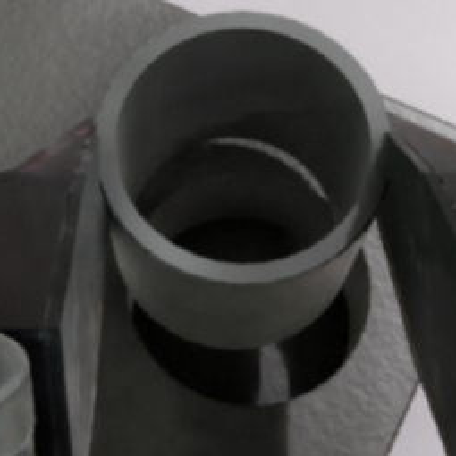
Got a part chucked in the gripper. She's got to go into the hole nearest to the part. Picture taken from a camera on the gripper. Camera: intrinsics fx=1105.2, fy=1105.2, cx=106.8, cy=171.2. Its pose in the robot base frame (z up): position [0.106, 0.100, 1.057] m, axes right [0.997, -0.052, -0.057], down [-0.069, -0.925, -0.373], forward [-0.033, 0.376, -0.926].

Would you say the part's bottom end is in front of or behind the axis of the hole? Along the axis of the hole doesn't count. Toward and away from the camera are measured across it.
Behind

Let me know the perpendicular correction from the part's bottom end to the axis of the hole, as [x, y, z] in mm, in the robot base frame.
[1.7, -6.7, 0.0]

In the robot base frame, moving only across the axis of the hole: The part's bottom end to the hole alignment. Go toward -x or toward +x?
+x

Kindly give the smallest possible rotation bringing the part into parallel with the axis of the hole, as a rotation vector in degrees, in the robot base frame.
[-1, 1, 0]

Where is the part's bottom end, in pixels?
[232, 231]

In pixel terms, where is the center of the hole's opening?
[247, 283]

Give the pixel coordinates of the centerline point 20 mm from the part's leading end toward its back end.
[237, 181]

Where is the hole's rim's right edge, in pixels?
[370, 306]

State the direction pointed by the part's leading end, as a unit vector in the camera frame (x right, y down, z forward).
[0.07, 0.35, 0.93]

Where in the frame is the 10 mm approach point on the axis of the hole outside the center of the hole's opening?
[252, 262]

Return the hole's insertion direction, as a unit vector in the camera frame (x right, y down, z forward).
[0.06, 0.37, 0.93]

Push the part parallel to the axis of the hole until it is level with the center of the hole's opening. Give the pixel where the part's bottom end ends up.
[231, 238]
